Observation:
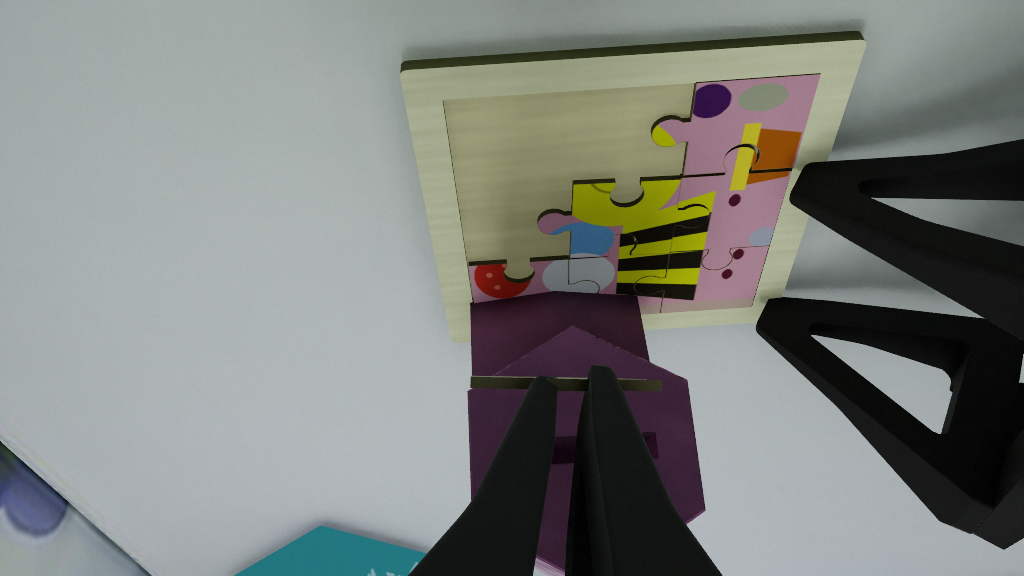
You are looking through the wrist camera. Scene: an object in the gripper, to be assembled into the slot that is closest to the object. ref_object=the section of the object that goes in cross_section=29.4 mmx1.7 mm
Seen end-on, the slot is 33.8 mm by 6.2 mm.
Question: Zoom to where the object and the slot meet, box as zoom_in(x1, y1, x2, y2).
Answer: zoom_in(400, 196, 780, 576)
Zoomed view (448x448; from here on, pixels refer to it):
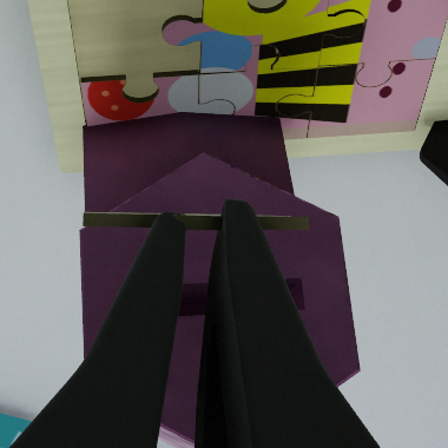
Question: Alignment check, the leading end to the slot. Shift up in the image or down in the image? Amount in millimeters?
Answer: 8.4 mm down
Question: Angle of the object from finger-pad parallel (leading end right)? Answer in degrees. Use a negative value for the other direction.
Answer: -3
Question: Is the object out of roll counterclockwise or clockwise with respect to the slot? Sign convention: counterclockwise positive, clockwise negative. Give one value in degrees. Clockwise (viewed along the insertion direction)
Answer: -4
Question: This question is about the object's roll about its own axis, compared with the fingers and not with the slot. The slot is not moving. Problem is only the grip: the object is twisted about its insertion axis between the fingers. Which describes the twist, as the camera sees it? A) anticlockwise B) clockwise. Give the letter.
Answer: A
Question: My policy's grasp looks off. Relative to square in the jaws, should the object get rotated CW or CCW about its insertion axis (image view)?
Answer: CW
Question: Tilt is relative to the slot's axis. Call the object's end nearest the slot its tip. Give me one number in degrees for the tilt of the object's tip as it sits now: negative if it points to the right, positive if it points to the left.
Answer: +2°
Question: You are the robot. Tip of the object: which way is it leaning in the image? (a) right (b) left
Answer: b
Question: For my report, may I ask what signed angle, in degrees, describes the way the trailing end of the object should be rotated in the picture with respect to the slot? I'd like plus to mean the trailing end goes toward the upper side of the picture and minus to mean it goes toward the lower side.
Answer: +16°
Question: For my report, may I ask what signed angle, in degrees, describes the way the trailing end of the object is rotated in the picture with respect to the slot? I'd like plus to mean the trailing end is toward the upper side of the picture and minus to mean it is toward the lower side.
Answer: -16°
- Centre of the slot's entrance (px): (216, 298)
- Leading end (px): (170, 218)
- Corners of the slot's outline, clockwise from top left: (128, 286), (301, 277), (305, 309), (130, 318)
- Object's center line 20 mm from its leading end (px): (180, 219)
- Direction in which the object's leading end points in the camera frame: [-0.04, 0.10, 0.99]
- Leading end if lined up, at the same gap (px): (231, 266)
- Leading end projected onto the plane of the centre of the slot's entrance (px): (164, 255)
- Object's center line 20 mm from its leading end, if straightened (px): (176, 183)
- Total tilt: 16°
